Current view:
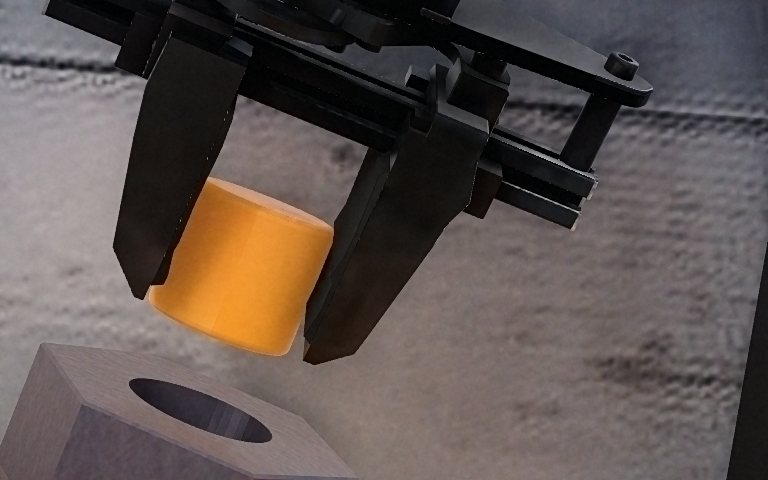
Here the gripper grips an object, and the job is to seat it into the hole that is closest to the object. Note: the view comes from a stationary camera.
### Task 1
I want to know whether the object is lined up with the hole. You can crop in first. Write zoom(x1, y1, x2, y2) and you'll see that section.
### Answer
zoom(10, 110, 380, 480)
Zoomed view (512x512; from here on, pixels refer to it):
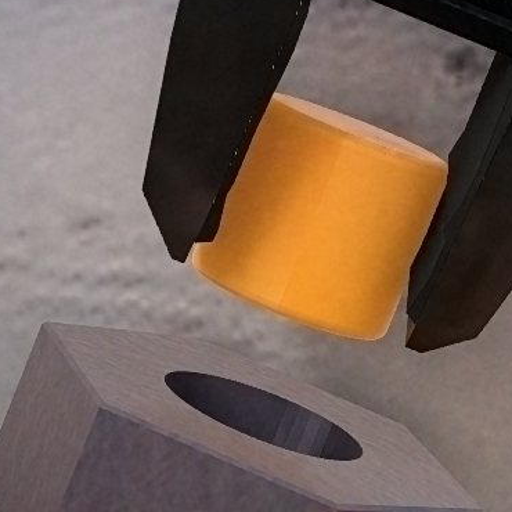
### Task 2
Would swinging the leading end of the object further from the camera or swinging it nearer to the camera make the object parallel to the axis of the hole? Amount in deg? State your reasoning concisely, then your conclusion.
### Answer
If it were straight, the object would be seen about 79° from end-on
It's seen about 81° from end-on
Its rear end leans 81 - 79 = 2° further from the camera, so its leading end points nearer to the camera
Final answer: 2 deg further
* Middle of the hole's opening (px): (264, 414)
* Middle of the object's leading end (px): (286, 302)
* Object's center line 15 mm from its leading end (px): (328, 197)
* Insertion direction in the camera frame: [-0.38, 0.92, 0.13]
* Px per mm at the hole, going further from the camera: 1.8
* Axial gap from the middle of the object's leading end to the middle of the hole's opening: 15.2 mm
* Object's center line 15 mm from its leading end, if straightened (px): (328, 198)
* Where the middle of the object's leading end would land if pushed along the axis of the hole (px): (244, 407)
